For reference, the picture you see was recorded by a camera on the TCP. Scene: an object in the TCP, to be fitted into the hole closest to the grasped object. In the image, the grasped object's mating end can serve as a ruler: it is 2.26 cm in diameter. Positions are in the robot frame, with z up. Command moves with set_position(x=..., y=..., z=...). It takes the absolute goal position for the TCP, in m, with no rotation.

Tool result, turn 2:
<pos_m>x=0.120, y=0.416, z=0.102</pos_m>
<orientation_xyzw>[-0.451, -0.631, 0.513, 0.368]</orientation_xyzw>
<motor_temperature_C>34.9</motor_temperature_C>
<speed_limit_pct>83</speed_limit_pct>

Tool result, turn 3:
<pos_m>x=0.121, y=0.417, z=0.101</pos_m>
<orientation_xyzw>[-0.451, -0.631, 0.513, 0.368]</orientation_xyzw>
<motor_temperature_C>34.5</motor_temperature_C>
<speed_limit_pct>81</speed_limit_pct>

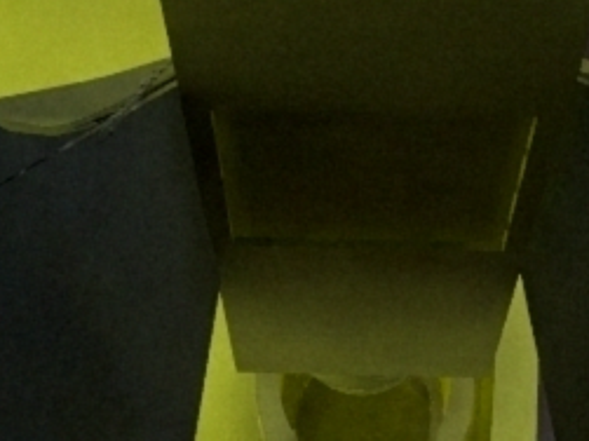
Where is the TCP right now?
x=0.121, y=0.417, z=0.101
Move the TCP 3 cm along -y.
set_position(x=0.121, y=0.387, z=0.101)
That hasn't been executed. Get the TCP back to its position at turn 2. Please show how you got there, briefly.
Now at x=0.121, y=0.417, z=0.101
Move by x=-0.001, y=-0.001, z=0.001
x: 0.121 - 0.001 = 0.120
y: 0.417 - 0.001 = 0.416
z: 0.101 + 0.001 = 0.102
=> set_position(x=0.120, y=0.416, z=0.102)
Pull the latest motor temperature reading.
34.5 C
